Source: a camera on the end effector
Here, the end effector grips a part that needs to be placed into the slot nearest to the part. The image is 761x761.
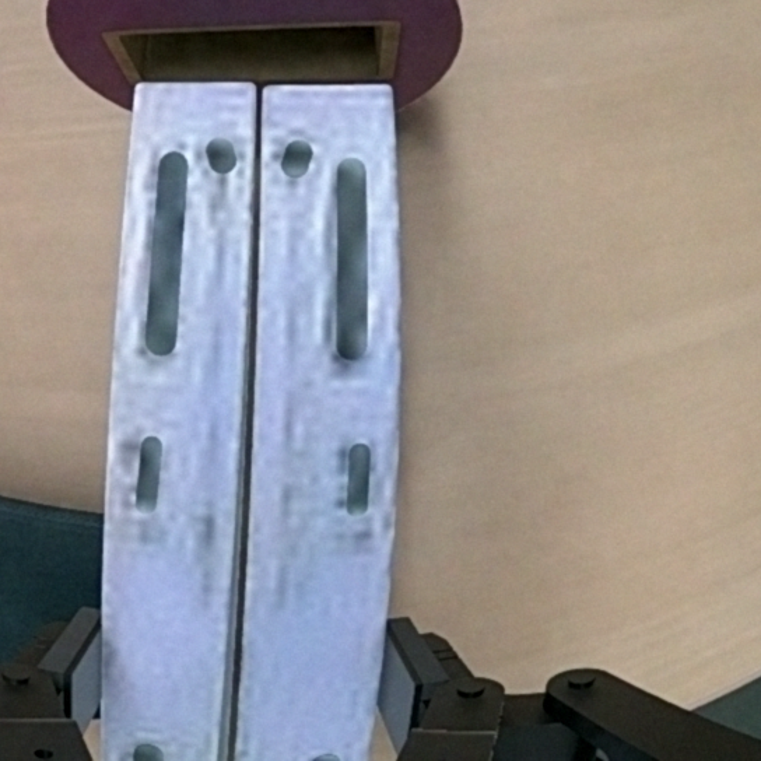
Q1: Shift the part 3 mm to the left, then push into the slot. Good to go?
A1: No. Tilt the part's rear end 6° toward the viewer, pivoting on its leading end. Roll it 7° anticlockwise, as seen from its rear end. Then make that move, and guide it straight in.
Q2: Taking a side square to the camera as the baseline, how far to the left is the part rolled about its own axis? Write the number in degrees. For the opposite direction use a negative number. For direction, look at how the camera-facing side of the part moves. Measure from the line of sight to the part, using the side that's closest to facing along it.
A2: -1
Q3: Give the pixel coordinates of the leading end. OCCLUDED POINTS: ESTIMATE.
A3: (264, 97)
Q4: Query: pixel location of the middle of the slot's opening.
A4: (252, 56)
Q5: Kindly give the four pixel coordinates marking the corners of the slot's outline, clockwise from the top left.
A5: (116, 34), (383, 24), (378, 76), (143, 82)
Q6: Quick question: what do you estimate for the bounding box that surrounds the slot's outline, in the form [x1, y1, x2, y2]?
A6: [116, 24, 383, 82]
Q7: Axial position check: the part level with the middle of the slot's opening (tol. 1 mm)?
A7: no
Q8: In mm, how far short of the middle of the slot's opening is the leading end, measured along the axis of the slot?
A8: 12 mm
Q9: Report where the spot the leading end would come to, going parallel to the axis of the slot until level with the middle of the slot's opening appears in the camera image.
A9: (265, 56)
